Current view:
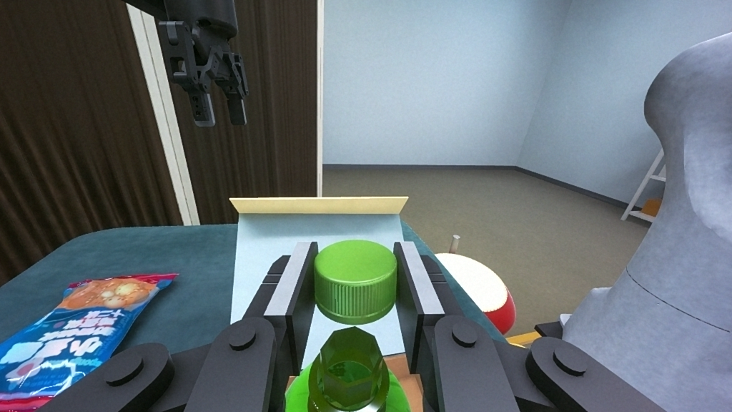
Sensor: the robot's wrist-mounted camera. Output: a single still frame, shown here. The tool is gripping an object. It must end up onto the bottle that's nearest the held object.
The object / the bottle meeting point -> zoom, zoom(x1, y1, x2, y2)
zoom(210, 172, 450, 412)
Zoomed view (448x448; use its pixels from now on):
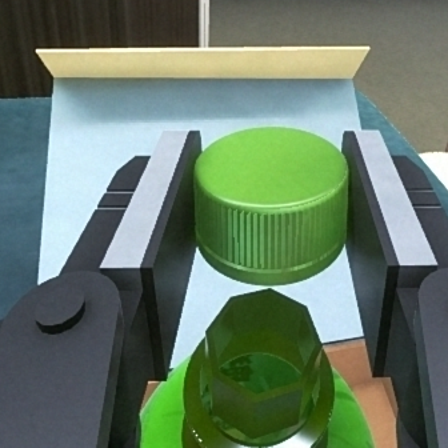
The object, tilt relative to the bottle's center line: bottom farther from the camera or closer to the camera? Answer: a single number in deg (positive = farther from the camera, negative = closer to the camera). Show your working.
If it were straight, the object would be seen about 46° from end-on
It's seen about 50° from end-on
Its rear end leans 50 - 46 = 4° farther from the camera, so its bottom points closer to the camera
Final answer: -4
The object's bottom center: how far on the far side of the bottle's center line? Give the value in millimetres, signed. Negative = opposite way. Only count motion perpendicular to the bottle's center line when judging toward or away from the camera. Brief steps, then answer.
Bottom at (271, 227), bottle at (263, 338)
Gap along the axis ≈ 24.2 mm
Pushed straight on, it lands at (264, 309)
Its miss has a component of 29.3 px farther from the camera
Scale that way ≈ 4.29 px/mm
Offset = 29.3 / 4.29 = 6.8 mm
Final answer: 6.8
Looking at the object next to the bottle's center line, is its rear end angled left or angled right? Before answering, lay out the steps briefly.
Bottom at (271, 227)
10 mm back along its center line: (271, 185)
If it were straight, that would be at (275, 188)
The difference has a component of 3.7 px left
At about 5.13 px/mm, that's 3.7 / 5.13 = 0.7 mm
Its rear end leans asin(0.7 / 10) = 4° that way, so its bottom points right
Final answer: Left
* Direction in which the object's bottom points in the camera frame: [-0.01, 0.94, 0.34]
